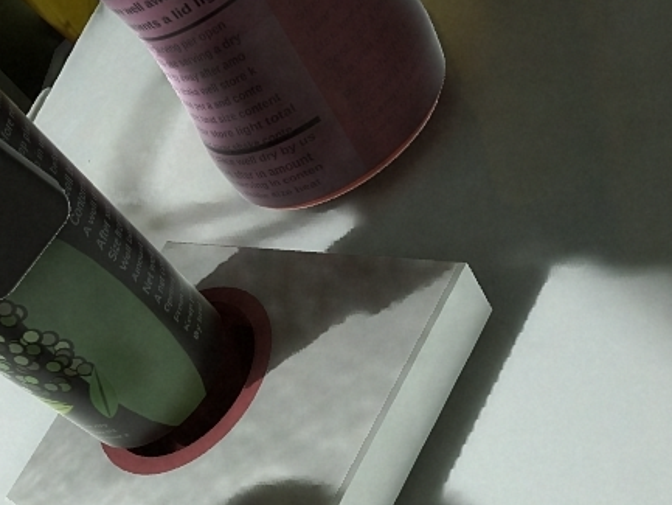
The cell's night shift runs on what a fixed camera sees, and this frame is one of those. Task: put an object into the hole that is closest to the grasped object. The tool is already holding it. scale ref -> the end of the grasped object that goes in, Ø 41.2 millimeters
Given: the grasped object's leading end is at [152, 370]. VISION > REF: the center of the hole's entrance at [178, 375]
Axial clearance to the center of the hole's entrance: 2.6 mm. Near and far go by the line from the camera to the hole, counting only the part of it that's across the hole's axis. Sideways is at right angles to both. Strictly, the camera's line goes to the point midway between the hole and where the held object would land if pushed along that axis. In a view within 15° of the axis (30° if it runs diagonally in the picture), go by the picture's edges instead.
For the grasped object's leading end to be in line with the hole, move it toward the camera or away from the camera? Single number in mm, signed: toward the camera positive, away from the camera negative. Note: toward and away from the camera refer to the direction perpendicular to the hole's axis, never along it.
5.7
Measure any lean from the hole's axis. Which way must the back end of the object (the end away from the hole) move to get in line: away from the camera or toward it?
Away from the camera
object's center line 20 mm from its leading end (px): [96, 323]
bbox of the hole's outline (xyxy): [110, 301, 254, 456]
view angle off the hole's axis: 52.5°
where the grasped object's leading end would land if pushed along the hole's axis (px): [159, 375]
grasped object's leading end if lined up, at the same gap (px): [171, 370]
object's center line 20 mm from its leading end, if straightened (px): [94, 322]
